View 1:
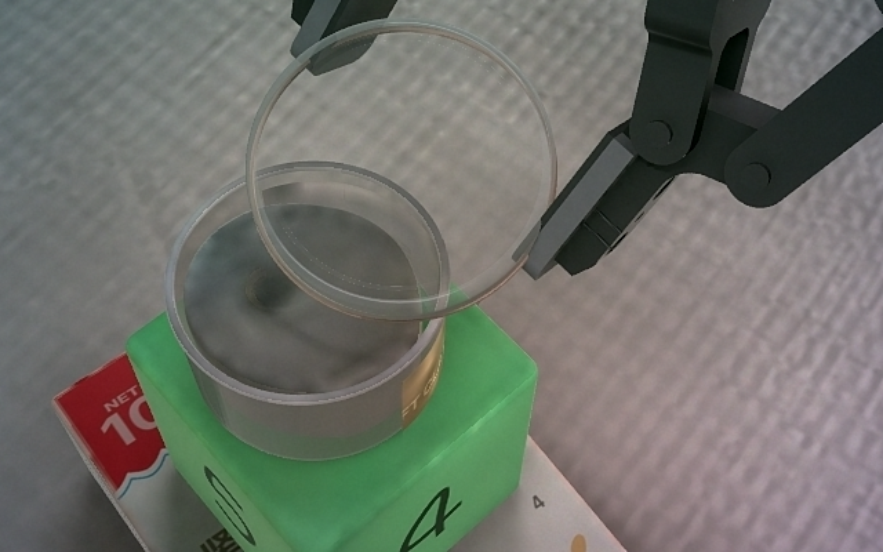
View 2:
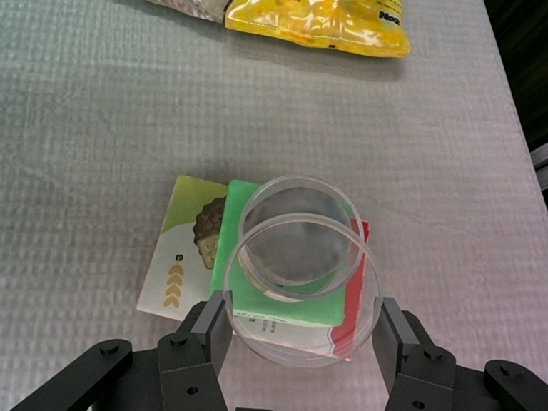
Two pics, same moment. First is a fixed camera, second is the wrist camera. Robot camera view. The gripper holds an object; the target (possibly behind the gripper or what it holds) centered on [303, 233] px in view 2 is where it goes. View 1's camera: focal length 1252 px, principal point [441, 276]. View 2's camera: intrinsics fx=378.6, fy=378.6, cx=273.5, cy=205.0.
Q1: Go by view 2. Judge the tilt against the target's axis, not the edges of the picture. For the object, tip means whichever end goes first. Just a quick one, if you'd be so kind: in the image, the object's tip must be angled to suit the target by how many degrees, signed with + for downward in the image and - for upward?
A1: -17°

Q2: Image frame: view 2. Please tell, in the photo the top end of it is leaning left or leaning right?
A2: left

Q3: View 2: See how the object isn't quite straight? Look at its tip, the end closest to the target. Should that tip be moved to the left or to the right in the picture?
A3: Left

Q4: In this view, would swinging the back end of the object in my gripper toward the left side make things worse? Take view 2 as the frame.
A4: Yes

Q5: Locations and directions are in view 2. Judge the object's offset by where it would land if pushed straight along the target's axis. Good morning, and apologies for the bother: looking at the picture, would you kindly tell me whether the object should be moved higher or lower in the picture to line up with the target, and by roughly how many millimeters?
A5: Higher, by 25 mm

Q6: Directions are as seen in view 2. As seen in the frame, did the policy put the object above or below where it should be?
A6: Below

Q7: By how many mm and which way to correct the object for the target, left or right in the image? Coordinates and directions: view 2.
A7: 4 mm right
